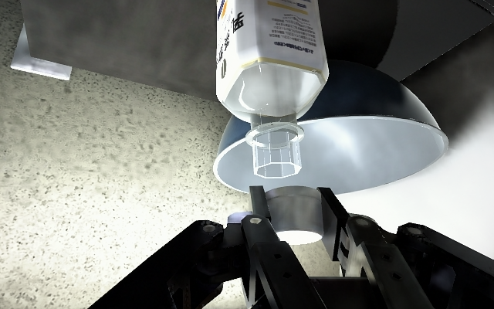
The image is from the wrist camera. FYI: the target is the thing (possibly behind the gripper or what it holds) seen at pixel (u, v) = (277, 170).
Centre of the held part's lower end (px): [290, 197]
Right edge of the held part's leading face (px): [321, 195]
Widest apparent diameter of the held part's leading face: 60 px
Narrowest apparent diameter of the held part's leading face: 22 px
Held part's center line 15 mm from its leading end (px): [292, 225]
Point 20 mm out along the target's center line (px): [279, 207]
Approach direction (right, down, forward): [-0.03, -0.92, 0.38]
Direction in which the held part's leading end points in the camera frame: [0.00, -0.87, 0.49]
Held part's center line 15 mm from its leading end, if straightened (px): [293, 225]
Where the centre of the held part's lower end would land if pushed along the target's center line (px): [288, 171]
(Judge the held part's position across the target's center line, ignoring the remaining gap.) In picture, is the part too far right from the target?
Yes
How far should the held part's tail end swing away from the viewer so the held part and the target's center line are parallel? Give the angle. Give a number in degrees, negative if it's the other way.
6.8
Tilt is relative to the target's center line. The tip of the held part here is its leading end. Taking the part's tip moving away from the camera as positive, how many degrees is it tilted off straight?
6.8°
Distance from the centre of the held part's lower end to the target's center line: 6.3 mm
